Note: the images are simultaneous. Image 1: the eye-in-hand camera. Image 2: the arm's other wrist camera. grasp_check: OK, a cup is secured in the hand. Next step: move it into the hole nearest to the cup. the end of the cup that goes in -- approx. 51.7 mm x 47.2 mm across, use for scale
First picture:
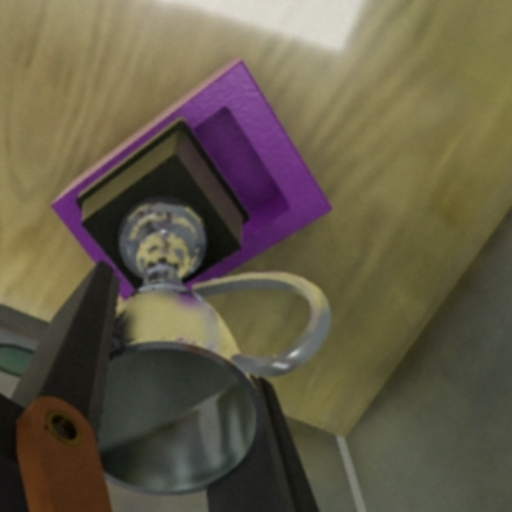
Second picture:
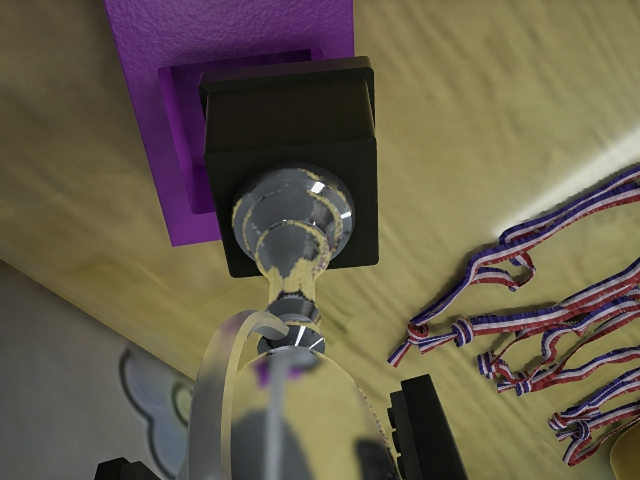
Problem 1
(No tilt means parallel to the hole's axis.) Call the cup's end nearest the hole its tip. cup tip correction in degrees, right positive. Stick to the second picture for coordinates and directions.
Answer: -5
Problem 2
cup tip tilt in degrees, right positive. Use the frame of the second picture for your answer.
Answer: 5
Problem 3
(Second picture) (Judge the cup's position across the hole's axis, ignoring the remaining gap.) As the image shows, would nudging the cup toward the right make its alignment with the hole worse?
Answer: Yes
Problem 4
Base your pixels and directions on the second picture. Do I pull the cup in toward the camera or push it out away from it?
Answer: Push it out away from the camera, 9.9 mm.
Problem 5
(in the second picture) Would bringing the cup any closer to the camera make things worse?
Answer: Yes
